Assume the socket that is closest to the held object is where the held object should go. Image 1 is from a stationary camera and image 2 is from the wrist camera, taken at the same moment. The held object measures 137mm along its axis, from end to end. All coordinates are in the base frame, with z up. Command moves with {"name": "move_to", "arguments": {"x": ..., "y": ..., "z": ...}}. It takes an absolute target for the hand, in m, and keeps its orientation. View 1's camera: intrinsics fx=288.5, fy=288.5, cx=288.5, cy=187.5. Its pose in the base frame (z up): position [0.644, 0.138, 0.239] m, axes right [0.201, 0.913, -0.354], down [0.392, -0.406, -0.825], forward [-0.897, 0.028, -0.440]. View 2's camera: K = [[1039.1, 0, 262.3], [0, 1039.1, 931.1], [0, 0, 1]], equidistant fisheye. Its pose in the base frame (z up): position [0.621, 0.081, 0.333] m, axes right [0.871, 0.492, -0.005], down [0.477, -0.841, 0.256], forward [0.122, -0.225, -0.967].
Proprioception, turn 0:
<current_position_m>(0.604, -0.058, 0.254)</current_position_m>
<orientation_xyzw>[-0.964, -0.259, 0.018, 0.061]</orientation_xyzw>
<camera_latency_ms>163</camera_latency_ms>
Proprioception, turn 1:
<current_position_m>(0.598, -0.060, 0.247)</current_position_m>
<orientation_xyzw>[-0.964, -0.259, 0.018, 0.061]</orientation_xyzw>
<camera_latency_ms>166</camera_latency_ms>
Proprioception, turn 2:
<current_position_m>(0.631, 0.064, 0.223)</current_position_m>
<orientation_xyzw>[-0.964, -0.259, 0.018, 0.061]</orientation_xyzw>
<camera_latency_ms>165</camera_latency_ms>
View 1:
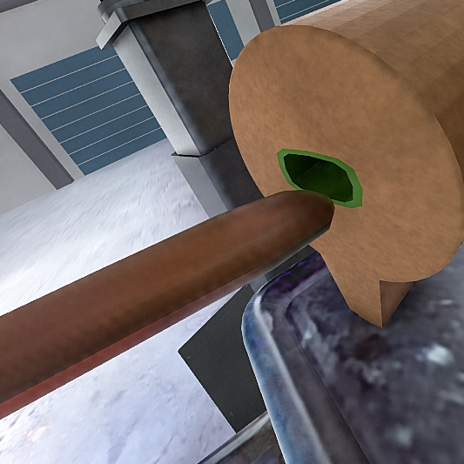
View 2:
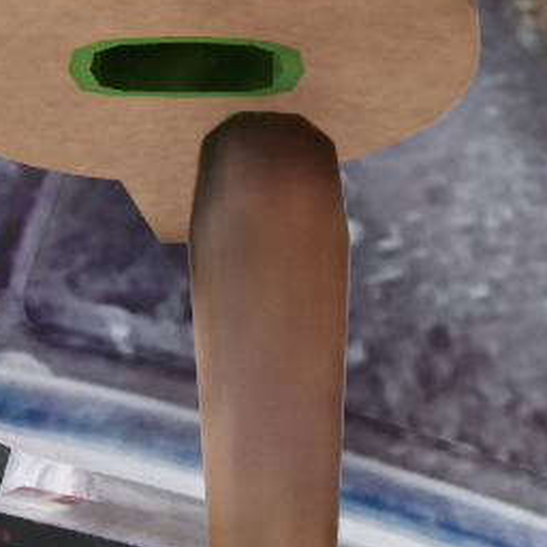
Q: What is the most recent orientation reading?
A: [-0.964, -0.259, 0.018, 0.061]
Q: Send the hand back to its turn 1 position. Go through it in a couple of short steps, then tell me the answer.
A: Now at (0.631, 0.064, 0.223)
Move by (-0.033, -0.124, 0.024)
x: 0.631 - 0.033 = 0.598
y: 0.064 - 0.124 = -0.060
z: 0.223 + 0.024 = 0.247
Final answer: {"name": "move_to", "arguments": {"x": 0.598, "y": -0.060, "z": 0.247}}
